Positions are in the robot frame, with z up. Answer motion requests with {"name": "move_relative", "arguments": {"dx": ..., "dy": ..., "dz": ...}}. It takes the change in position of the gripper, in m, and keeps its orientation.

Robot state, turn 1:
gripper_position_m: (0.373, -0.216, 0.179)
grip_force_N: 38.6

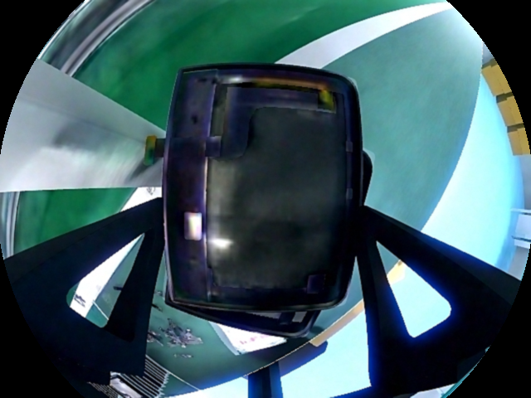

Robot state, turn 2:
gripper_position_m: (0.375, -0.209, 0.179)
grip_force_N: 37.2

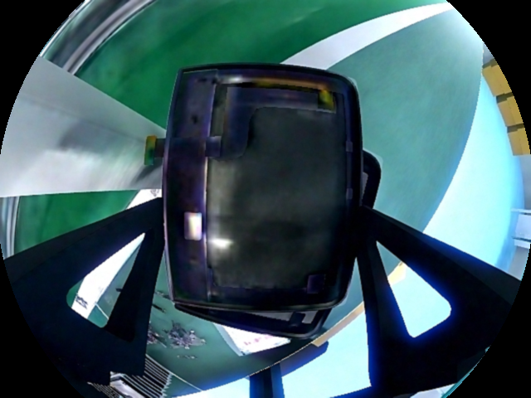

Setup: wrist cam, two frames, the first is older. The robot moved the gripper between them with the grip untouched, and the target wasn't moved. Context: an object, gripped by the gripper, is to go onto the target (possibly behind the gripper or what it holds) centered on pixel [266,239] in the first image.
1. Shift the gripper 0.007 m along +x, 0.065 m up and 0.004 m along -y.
{"name": "move_relative", "arguments": {"dx": 0.007, "dy": -0.004, "dz": 0.065}}
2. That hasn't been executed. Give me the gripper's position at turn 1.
(0.373, -0.216, 0.179)
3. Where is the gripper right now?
(0.375, -0.209, 0.179)
